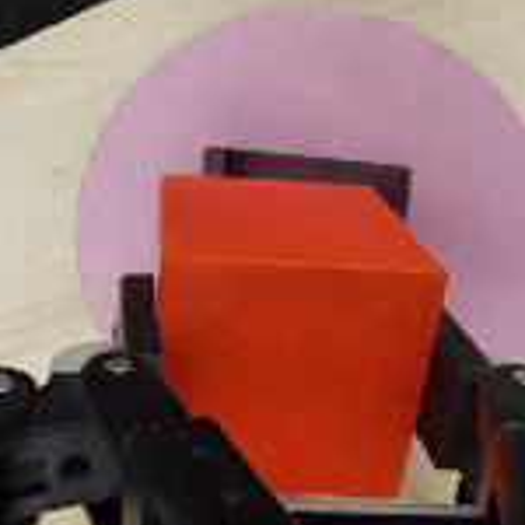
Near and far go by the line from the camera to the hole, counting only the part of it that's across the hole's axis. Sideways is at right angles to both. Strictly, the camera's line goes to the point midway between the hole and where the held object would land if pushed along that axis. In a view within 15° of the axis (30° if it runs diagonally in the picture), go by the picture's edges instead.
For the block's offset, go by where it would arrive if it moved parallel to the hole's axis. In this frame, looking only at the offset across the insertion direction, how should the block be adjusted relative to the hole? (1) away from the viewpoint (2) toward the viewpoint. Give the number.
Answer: 2

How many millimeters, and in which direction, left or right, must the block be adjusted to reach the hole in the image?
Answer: 5.6 mm, right

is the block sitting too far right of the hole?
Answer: no

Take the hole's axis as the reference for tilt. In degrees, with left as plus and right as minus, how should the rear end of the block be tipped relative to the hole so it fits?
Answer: +18.5°

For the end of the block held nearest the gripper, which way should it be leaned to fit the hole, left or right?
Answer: left

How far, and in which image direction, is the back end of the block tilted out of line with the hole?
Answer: 18.5° to the right
